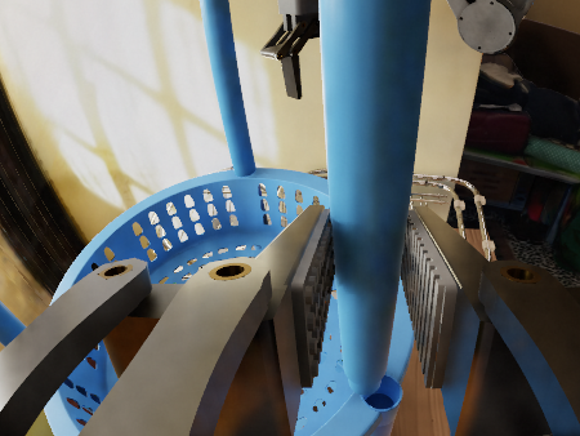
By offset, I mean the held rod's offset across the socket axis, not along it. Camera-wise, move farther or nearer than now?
Nearer

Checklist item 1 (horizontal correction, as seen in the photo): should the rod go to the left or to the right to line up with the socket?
Right

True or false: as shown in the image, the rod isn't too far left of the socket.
False

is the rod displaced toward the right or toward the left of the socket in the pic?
toward the left
